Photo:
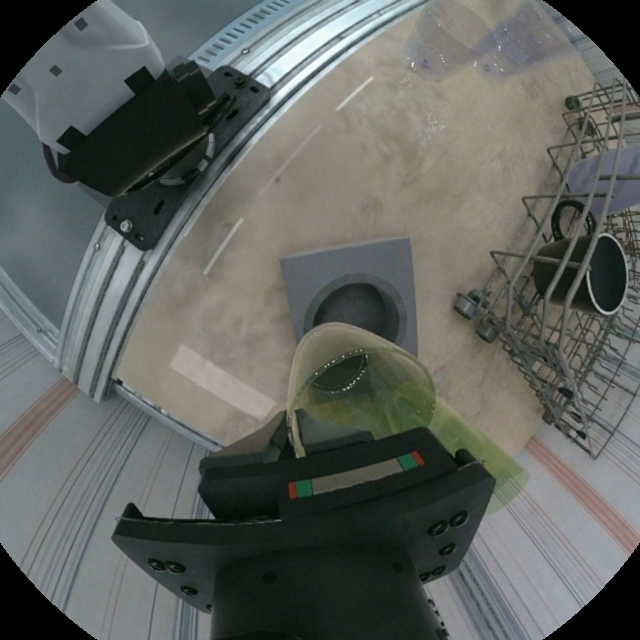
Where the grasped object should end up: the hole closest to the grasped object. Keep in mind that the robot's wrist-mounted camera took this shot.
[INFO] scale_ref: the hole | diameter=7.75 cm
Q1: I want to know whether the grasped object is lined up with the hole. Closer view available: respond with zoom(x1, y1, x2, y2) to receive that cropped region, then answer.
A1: zoom(210, 240, 430, 460)
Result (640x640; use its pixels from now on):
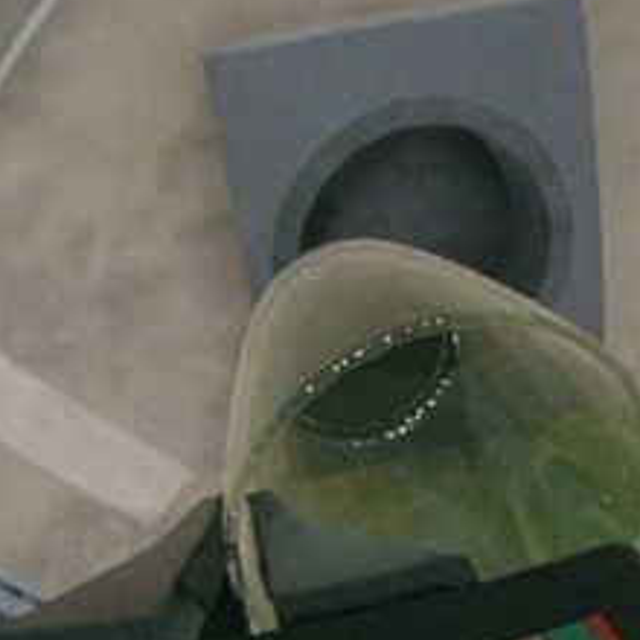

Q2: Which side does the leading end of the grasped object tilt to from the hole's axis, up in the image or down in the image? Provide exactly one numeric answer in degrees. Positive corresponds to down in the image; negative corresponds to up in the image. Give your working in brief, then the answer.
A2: Leading end at (355, 344)
50 mm back along its center line: (402, 425)
If it were straight, that would be at (398, 436)
The difference has a component of 11.1 px up in the image
At about 3.79 px/mm, that's 11.1 / 3.79 = 2.9 mm
Its rear end leans asin(2.9 / 50) = 3° that way, so its leading end points down in the image
Final answer: +3

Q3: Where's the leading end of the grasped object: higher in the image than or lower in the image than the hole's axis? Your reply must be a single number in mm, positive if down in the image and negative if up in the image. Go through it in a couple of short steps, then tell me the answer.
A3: Leading end at (355, 344), hole at (430, 255)
Gap along the axis ≈ 11.7 mm
Pushed straight in, it lands at (347, 328)
Its miss has a component of 68.3 px down in the image
Scale that way ≈ 3.19 px/mm
Offset = 68.3 / 3.19 = 21.4 mm
Final answer: +21.4

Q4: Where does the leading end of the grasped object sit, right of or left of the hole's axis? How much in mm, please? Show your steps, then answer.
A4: Leading end at (355, 344), hole at (430, 255)
Gap along the axis ≈ 11.7 mm
Pushed straight in, it lands at (347, 328)
Its miss has a component of 80.9 px left
Scale that way ≈ 3.32 px/mm
Offset = 80.9 / 3.32 = 24.4 mm
Final answer: 24.4 mm left

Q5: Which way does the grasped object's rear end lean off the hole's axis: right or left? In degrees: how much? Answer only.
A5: 1 degree right

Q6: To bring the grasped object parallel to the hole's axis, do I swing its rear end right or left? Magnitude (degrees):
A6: 1 degree left
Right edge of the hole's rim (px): (550, 248)
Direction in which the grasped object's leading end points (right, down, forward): [-0.17, -0.23, 0.96]
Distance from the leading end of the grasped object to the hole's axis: 32.4 mm
